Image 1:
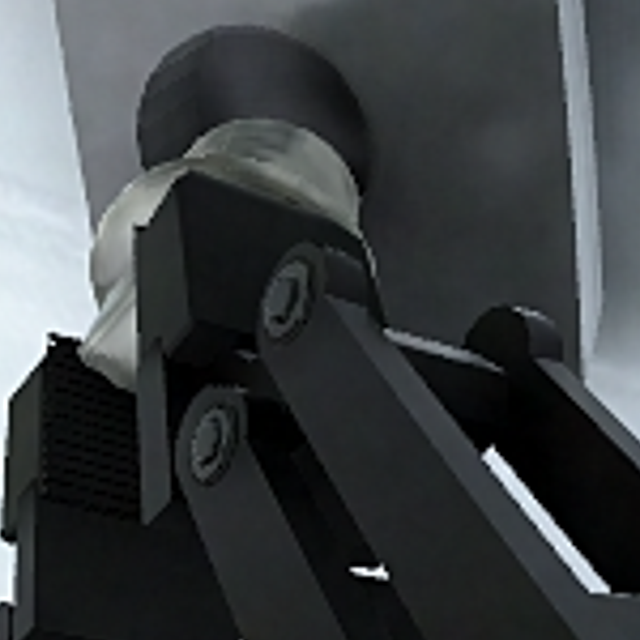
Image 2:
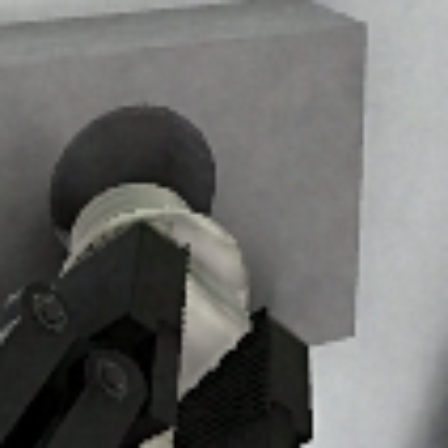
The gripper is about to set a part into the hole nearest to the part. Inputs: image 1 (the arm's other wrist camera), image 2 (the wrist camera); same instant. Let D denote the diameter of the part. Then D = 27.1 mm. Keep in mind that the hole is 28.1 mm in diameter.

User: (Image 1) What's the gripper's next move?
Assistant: Tilt the part's rear end 7.9 deg left and 9.6 deg toward the top of the picture, pivoting on its leading end. Move the part 5.0 mm left and 2.5 mm toward the top of the picture. Then push it straight in.
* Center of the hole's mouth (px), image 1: (249, 146)
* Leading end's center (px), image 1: (268, 195)
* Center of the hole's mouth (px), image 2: (134, 190)
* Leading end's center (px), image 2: (132, 237)
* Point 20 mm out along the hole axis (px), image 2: (184, 236)
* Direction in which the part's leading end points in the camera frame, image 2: [-0.20, -0.25, 0.95]
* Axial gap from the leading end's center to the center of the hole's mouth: 7.5 mm
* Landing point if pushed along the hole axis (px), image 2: (116, 220)
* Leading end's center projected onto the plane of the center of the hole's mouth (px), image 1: (291, 172)

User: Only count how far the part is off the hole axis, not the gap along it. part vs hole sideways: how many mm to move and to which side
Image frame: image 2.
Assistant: 3.2 mm, right

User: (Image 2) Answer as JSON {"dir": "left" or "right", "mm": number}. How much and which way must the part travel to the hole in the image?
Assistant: {"dir": "right", "mm": 3.2}
